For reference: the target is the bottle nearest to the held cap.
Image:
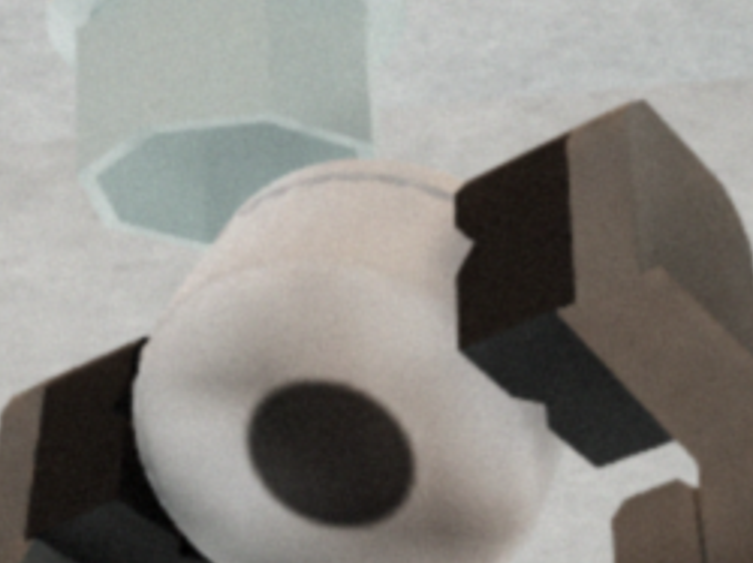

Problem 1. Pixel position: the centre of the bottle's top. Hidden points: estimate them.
[235, 187]
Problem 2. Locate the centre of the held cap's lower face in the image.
[392, 335]
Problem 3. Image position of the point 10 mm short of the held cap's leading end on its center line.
[358, 401]
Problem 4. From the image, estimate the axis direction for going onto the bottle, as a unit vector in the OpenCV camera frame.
[-0.06, -0.92, 0.39]
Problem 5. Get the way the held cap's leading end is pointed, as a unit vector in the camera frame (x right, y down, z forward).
[0.26, -0.48, 0.84]
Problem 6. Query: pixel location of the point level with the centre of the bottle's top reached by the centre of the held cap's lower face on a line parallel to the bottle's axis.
[381, 162]
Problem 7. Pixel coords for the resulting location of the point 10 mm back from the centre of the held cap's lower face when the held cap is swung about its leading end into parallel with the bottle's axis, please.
[400, 455]
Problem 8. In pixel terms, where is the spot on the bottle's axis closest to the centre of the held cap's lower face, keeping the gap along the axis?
[241, 358]
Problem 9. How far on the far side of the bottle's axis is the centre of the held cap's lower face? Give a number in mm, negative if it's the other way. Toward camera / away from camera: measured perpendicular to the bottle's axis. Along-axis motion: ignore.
-3.2
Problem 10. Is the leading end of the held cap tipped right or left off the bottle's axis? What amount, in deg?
Right, 18 deg
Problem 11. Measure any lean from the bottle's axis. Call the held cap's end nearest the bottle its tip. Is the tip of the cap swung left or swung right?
It's swung right.
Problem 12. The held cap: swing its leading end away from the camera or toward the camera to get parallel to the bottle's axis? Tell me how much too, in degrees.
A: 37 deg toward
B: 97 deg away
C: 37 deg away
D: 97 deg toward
A
